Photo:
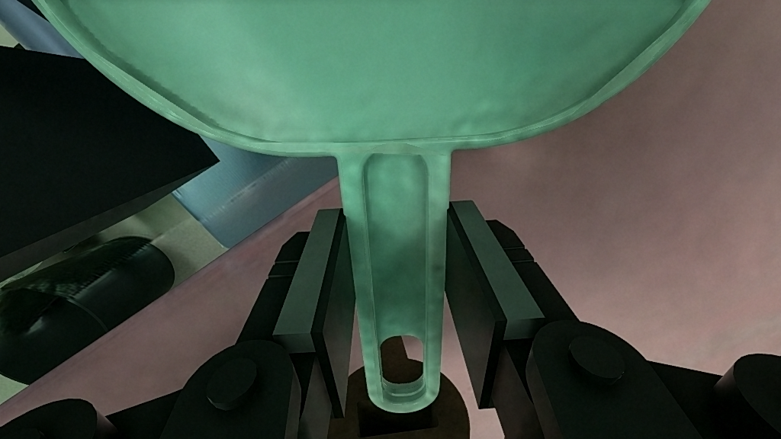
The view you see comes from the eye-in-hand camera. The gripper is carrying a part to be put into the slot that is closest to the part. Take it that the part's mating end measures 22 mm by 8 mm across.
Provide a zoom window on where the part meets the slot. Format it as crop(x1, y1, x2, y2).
crop(220, 79, 580, 439)
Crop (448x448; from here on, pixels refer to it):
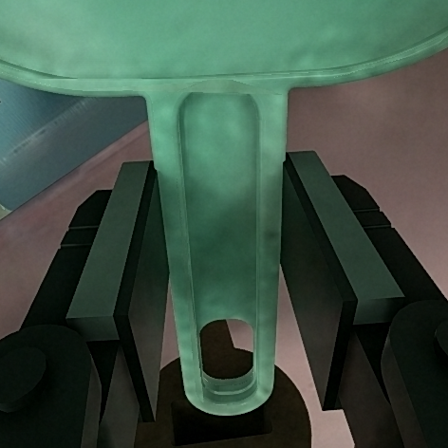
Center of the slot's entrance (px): (219, 416)
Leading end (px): (229, 402)
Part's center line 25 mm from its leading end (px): (226, 327)
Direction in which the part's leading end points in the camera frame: [0.05, 0.92, 0.39]
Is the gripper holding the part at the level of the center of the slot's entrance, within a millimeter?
No
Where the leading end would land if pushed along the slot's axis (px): (230, 424)
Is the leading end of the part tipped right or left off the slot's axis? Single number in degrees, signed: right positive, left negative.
0
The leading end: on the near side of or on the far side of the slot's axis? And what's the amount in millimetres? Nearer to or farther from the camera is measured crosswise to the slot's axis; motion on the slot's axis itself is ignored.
2.2 mm to the near side
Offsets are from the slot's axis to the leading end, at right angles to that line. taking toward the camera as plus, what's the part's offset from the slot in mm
+2.2 mm
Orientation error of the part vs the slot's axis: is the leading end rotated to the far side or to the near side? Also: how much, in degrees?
1° to the far side
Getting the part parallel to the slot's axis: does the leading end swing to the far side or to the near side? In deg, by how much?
1° to the near side
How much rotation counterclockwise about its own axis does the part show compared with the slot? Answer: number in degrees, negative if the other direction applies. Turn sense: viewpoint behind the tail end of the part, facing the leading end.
-4
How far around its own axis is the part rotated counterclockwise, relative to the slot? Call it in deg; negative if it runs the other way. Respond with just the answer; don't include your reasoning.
-4
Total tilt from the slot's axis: 1°
